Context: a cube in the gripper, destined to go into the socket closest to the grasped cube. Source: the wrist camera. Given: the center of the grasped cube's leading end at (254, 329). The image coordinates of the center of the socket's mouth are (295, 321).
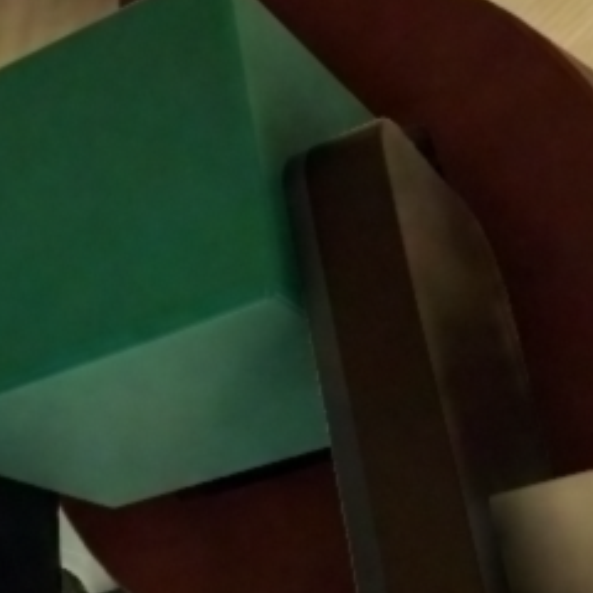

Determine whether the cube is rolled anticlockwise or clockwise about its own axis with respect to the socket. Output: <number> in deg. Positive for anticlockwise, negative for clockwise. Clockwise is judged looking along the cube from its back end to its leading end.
0
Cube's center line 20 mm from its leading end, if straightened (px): (131, 329)
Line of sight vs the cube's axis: 33 degrees
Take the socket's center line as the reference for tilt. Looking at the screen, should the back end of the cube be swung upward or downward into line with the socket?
downward
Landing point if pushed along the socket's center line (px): (296, 329)
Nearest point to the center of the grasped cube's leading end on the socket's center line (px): (253, 321)
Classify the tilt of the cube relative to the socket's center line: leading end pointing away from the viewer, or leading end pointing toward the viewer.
Toward
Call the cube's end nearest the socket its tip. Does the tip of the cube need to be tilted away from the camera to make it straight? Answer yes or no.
yes
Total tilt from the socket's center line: 16 degrees
